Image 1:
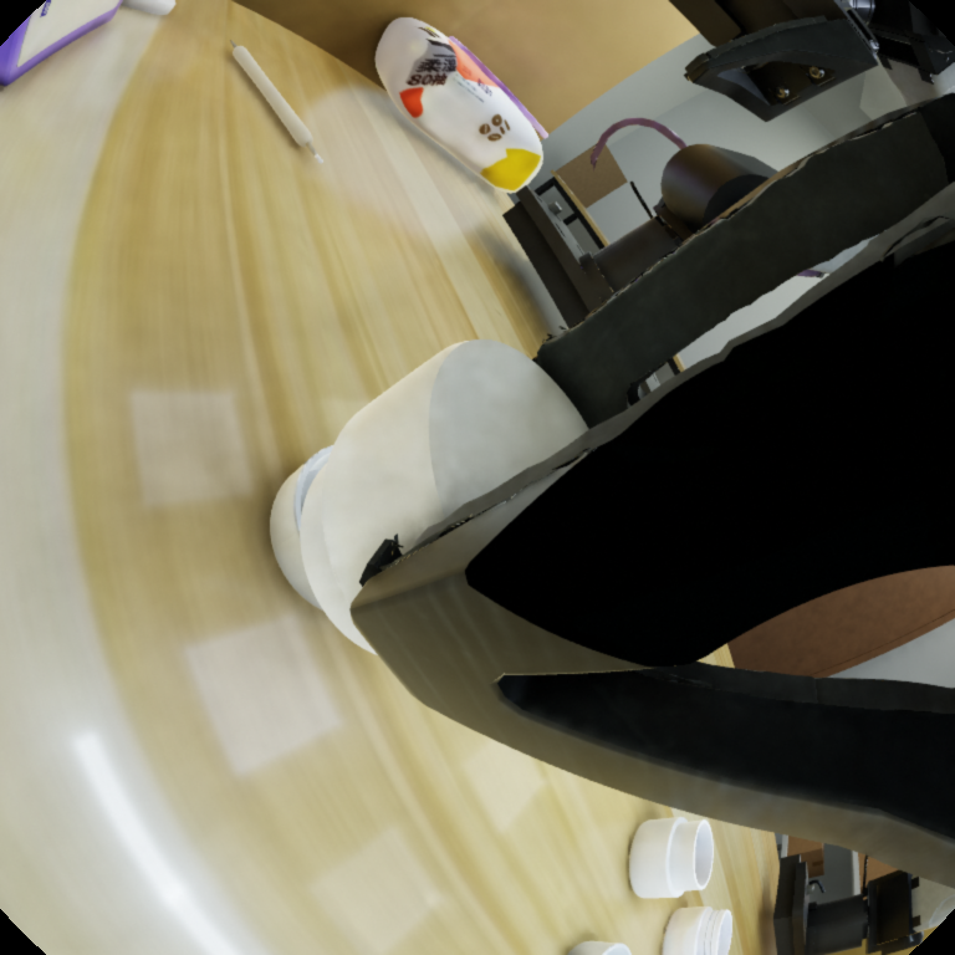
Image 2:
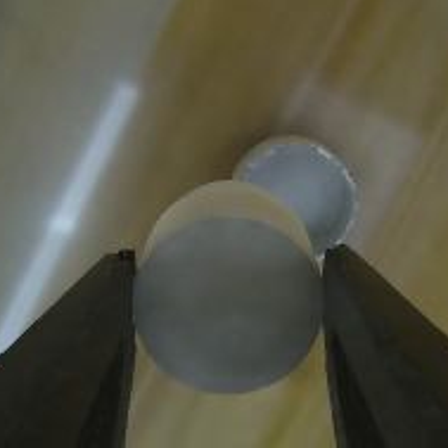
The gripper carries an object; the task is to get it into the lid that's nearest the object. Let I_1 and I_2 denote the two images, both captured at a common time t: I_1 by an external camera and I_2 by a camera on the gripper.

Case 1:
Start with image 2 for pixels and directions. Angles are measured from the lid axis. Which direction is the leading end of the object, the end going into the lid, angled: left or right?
right
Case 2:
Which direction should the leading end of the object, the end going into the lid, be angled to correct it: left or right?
left
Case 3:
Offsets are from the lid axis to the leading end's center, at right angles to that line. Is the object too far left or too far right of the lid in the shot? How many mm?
Left, 17.8 mm
